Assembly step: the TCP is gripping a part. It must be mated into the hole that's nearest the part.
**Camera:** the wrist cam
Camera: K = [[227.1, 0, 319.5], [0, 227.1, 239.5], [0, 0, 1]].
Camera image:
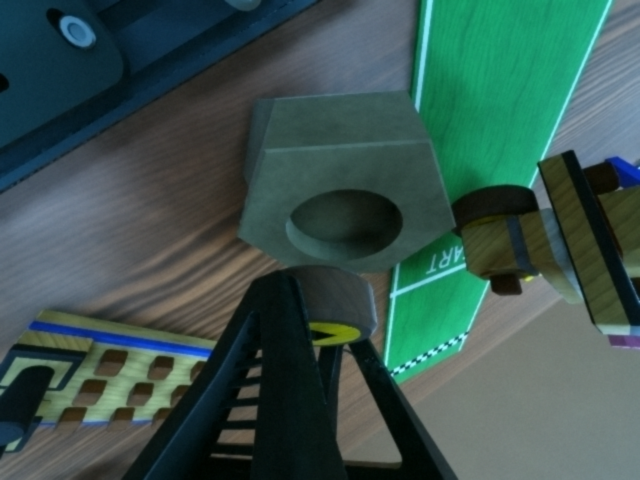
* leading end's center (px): [314, 289]
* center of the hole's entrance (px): [343, 232]
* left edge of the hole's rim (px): [286, 233]
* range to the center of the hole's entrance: 10.6 cm
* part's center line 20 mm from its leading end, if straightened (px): [313, 335]

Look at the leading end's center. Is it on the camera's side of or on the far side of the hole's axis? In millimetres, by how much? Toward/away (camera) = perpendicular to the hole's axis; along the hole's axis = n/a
far side, 14.1 mm

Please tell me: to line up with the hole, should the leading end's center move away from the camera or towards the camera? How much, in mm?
towards, 14.1 mm
